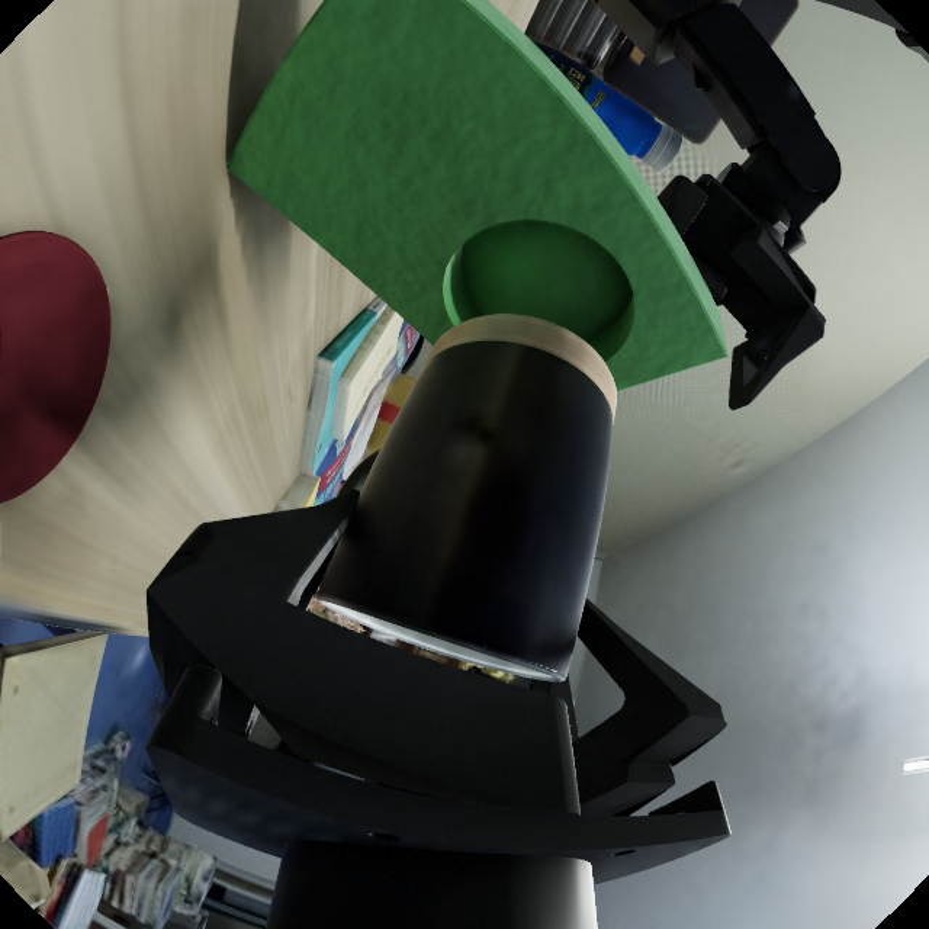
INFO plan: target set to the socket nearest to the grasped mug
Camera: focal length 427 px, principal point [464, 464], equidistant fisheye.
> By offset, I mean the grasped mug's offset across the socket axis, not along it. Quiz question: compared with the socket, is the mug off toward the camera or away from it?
Away from it
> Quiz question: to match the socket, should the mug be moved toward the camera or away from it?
Toward it
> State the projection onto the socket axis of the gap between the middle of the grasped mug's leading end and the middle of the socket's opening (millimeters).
27
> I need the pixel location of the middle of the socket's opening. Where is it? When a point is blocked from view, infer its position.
[535, 307]
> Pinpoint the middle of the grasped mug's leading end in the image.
[521, 384]
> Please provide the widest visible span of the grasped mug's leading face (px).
185
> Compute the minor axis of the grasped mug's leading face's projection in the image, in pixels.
122
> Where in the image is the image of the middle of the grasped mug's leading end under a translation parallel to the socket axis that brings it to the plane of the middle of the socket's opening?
[534, 342]
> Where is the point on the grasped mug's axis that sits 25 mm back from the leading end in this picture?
[506, 434]
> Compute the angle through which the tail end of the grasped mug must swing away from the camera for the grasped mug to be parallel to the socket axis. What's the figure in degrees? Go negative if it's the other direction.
-2.0
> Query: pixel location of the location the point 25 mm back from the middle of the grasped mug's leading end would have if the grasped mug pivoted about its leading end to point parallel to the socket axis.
[506, 432]
